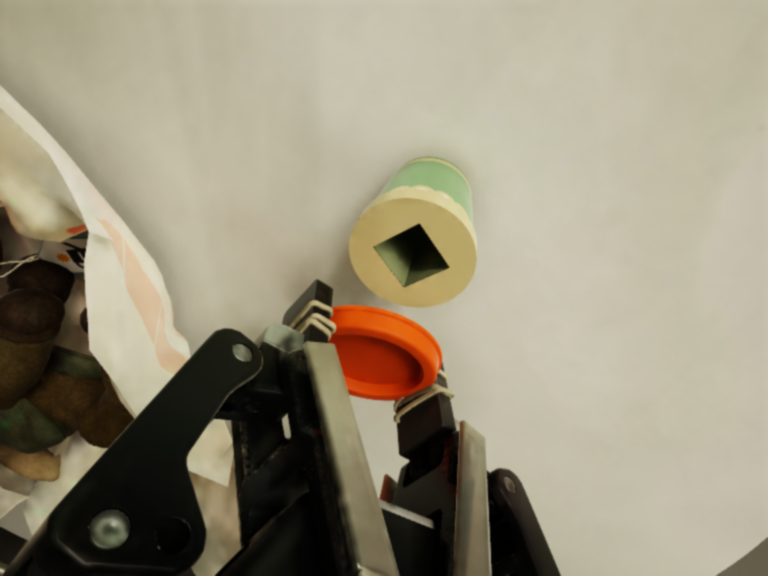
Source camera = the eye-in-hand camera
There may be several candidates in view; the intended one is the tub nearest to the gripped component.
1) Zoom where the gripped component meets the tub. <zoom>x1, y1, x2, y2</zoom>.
<zoom>260, 100, 630, 470</zoom>
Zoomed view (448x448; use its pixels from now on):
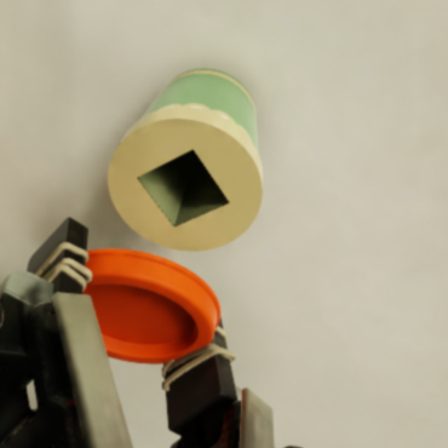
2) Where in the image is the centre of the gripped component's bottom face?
(133, 302)
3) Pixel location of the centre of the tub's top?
(183, 190)
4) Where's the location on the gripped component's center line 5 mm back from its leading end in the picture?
(130, 316)
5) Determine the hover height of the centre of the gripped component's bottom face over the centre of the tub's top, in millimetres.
22.4 mm
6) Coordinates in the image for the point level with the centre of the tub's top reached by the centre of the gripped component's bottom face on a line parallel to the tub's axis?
(149, 255)
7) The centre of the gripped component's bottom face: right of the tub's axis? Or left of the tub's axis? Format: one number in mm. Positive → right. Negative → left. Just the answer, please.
-3.7
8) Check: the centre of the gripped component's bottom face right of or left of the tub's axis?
Left
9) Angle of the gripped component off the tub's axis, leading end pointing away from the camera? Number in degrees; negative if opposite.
-12
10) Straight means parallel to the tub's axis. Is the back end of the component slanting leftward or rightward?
It slants rightward.
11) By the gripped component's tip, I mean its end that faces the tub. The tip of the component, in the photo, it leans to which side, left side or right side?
left
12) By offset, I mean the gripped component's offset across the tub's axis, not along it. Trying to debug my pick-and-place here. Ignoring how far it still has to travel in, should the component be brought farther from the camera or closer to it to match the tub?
Closer
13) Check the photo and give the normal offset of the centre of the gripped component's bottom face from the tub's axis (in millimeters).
28.8 mm
